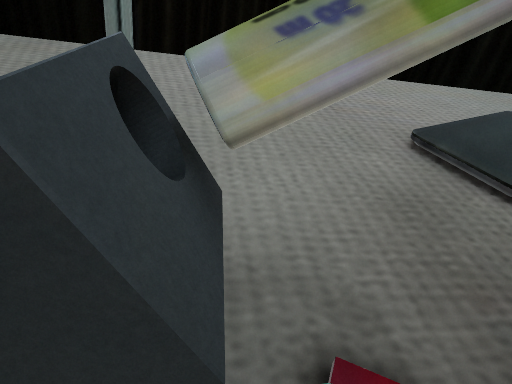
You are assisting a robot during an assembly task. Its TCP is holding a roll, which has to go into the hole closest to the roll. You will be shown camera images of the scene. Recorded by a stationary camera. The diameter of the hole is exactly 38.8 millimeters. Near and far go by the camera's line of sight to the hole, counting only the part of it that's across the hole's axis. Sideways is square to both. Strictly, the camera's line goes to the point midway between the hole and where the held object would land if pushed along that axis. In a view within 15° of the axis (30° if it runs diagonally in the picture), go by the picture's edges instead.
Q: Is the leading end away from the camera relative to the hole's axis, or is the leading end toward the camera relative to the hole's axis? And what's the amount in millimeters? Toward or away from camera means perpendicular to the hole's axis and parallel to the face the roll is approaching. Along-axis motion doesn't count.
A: Away, 20 mm
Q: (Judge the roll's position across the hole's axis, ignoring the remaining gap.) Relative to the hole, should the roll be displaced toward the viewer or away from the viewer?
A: Toward the viewer
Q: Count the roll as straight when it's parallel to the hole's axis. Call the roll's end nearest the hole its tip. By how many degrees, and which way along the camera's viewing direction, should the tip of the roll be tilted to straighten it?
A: 6° away from the camera
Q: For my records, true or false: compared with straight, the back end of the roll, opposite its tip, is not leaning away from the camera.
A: False
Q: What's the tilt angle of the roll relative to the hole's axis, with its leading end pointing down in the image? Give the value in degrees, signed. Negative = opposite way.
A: -2
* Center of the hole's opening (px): (152, 124)
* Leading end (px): (207, 104)
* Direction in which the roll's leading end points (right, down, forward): [-0.91, 0.42, 0.03]
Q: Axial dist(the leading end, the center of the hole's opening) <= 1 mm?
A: No
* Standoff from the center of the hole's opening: 15 mm
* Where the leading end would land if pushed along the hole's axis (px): (170, 123)
